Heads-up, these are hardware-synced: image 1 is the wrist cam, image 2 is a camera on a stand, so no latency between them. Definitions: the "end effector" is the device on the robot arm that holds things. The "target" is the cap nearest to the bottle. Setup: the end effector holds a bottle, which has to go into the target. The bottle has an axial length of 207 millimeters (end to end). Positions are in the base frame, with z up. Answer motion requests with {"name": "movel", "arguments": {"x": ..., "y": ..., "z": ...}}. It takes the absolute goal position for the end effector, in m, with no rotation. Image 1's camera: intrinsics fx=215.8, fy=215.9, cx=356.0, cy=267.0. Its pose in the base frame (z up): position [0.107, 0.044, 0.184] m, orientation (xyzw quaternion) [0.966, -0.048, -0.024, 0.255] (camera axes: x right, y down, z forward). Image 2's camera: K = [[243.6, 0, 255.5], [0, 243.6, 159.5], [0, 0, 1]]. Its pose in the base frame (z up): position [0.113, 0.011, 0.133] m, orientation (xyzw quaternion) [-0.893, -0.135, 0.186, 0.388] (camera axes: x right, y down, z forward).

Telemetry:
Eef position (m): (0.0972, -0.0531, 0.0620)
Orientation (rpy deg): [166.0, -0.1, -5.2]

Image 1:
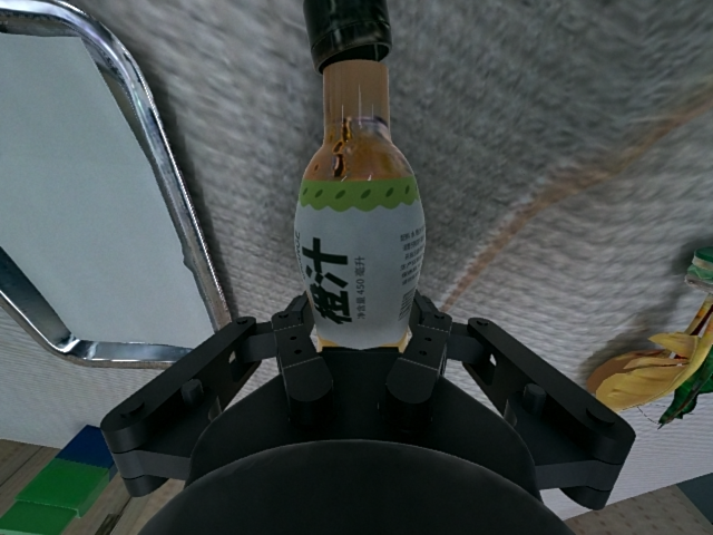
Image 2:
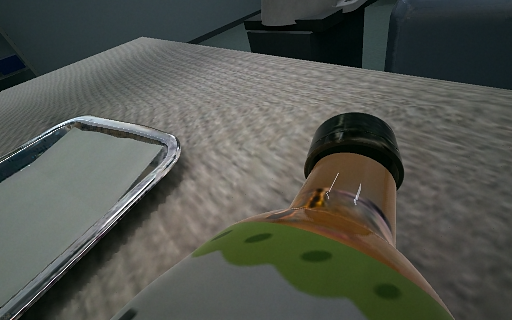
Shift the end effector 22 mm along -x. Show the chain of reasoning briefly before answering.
Now at (0.0972, -0.0531, 0.0620)
Move by (-0.0220, 0.0000, 0.0000)
x: 0.0972 - 0.0220 = 0.0752
y: -0.0531 + 0.0000 = -0.0531
z: 0.0620 + 0.0000 = 0.0620
Final answer: {"name": "movel", "arguments": {"x": 0.0752, "y": -0.0531, "z": 0.0620}}
